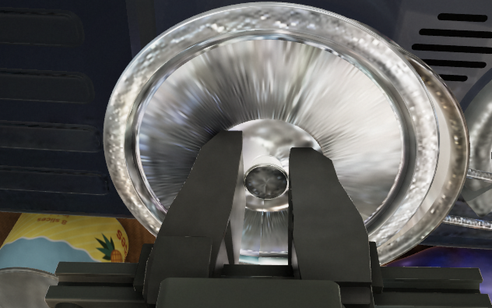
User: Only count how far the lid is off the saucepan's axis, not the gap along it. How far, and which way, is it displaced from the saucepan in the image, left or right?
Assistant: 12.4 mm left
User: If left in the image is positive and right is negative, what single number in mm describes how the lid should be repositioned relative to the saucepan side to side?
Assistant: -12.4 mm
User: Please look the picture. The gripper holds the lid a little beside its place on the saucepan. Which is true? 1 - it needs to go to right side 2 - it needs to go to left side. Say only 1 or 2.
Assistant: 1
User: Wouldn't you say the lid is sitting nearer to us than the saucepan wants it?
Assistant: Yes
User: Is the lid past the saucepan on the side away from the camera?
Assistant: No
